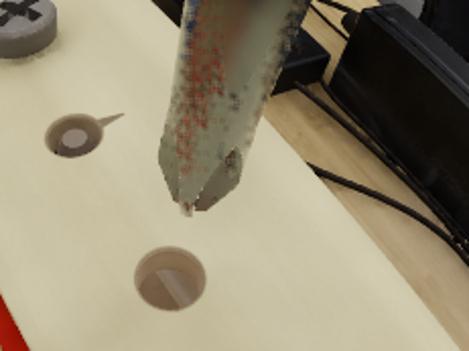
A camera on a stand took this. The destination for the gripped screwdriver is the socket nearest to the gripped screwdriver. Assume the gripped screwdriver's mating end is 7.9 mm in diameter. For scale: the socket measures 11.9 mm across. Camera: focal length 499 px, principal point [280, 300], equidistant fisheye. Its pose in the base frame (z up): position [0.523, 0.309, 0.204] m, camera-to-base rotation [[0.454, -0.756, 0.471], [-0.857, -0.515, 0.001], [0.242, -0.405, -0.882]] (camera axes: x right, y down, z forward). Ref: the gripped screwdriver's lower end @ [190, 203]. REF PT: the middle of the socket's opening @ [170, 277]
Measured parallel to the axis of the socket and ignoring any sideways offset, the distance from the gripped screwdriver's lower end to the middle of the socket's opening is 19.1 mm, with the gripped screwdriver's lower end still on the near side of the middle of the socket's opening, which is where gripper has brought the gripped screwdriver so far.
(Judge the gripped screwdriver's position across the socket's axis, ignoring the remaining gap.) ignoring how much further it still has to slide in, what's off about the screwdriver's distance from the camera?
it's too far
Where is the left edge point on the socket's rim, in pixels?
[137, 273]
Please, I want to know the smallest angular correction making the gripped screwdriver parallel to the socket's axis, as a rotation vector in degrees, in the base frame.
[-6, 8, 0]
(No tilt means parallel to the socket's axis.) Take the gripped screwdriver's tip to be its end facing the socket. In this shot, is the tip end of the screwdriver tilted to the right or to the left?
It's tilted to the left.
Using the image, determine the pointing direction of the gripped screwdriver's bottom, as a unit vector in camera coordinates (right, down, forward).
[-0.27, 0.25, 0.93]
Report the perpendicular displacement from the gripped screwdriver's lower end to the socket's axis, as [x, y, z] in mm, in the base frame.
[-3.7, 0.1, 0.0]
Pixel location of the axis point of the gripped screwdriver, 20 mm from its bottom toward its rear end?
[209, 130]
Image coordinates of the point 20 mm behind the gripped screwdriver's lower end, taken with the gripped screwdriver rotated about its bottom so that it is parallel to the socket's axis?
[207, 109]
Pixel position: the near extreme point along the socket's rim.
[166, 308]
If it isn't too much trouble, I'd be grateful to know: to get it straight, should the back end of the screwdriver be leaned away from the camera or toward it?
Away
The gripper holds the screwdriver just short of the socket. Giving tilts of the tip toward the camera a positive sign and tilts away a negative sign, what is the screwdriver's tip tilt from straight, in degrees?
-9.3°
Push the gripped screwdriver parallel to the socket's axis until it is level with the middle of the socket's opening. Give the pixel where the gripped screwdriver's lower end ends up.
[181, 263]
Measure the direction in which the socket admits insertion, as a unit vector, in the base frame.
[0.00, 0.00, -1.00]
